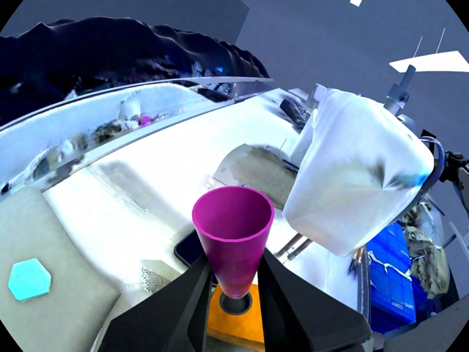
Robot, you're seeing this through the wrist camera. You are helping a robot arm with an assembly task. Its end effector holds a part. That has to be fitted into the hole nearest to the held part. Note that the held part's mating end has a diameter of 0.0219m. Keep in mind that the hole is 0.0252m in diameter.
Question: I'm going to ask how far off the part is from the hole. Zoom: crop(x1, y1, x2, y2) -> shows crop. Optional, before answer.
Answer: crop(180, 220, 300, 340)
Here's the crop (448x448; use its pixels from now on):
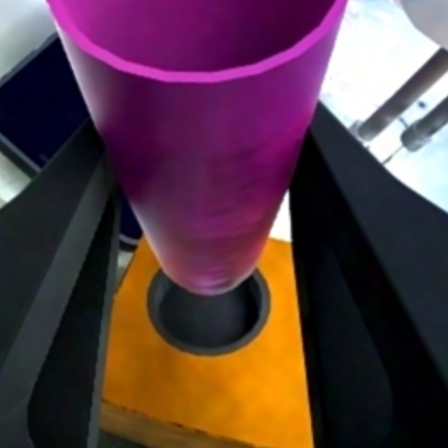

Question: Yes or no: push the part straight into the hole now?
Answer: Yes. It's lined up and straight, so guide it straight in.
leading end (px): [209, 258]
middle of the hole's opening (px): [208, 300]
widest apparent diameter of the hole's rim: 107 px
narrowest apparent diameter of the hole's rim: 93 px
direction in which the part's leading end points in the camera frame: [0.02, 0.85, 0.53]
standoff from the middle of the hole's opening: 27.7 mm
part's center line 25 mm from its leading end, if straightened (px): [210, 205]
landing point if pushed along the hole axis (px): [207, 302]
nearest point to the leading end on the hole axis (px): [210, 256]
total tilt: 1°
